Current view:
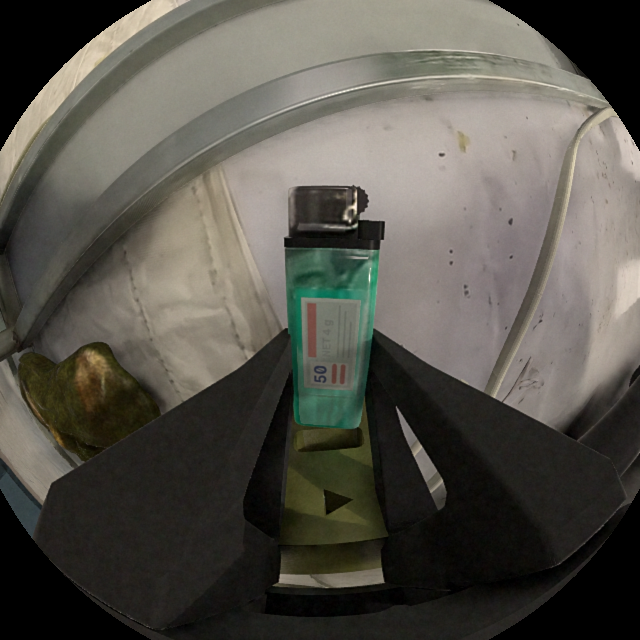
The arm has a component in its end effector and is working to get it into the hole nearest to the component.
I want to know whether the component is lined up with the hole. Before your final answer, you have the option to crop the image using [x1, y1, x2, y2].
[150, 180, 470, 500]
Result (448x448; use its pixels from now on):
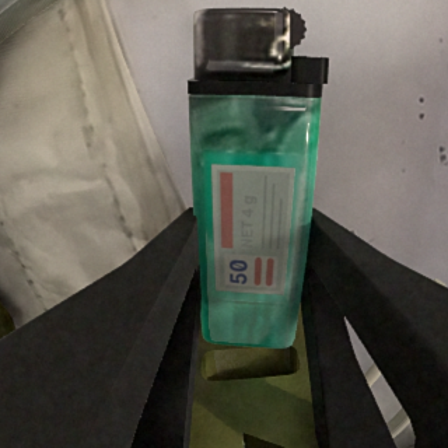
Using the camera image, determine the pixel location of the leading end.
[248, 333]
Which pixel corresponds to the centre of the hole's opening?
[250, 362]
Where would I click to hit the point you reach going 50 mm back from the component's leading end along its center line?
[253, 158]
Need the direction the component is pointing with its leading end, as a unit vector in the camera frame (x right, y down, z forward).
[0.00, 0.91, 0.41]
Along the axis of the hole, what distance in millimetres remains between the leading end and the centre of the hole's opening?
4.8 mm
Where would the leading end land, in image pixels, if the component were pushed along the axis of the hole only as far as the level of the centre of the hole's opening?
[249, 346]
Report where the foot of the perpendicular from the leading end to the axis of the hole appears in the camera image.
[249, 350]
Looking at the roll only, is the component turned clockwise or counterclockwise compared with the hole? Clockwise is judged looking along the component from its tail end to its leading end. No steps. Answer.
clockwise
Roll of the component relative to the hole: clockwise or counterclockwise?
clockwise
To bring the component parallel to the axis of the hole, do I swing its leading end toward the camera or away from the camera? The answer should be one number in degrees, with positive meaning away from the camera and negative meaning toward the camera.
-6
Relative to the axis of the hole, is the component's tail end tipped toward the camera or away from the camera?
toward
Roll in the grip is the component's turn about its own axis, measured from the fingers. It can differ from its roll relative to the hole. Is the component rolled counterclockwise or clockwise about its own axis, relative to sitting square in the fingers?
clockwise
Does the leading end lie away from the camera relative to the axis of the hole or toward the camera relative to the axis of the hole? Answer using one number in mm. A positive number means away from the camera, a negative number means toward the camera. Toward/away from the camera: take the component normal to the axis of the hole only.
6.6
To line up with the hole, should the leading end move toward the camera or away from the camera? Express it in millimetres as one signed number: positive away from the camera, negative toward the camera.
-6.6
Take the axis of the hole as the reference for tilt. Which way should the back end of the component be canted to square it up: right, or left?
It should be canted left.
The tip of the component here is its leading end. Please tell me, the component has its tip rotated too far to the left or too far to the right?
Too far to the left.
